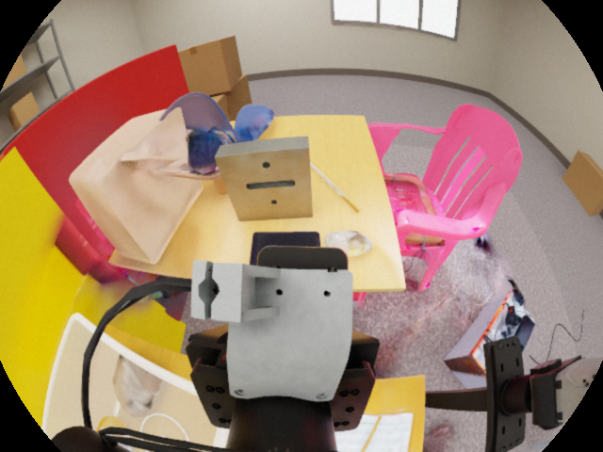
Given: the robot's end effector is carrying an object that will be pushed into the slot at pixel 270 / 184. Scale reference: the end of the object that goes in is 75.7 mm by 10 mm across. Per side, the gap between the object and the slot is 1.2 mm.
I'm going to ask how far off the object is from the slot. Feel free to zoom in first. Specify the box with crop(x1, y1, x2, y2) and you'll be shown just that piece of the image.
crop(200, 100, 370, 270)
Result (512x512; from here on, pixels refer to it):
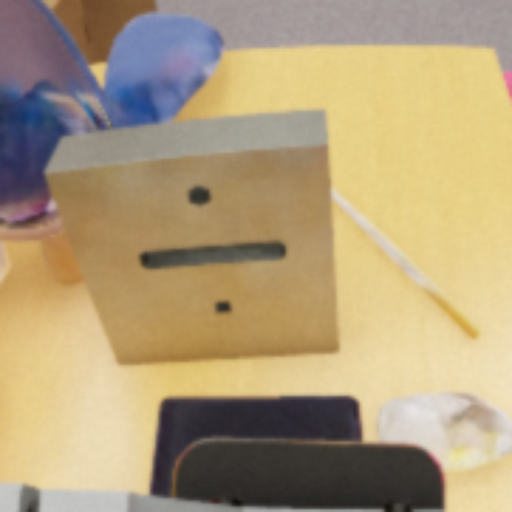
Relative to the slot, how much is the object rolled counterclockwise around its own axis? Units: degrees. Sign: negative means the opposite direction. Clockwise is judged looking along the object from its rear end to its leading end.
-5
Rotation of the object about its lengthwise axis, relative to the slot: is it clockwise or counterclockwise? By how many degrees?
Clockwise, 5°
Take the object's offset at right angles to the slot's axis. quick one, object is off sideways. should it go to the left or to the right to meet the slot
to the left
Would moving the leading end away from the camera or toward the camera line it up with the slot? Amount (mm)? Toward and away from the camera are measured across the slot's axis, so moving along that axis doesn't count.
Away, 30 mm
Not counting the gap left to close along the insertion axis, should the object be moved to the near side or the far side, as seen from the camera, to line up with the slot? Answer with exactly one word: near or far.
far
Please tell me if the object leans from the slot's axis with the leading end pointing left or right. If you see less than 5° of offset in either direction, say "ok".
ok
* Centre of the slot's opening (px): (211, 255)
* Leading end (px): (259, 400)
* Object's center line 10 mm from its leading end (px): (259, 421)
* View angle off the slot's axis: 41°
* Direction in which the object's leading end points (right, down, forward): [-0.03, -0.77, 0.63]
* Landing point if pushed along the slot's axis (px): (267, 214)
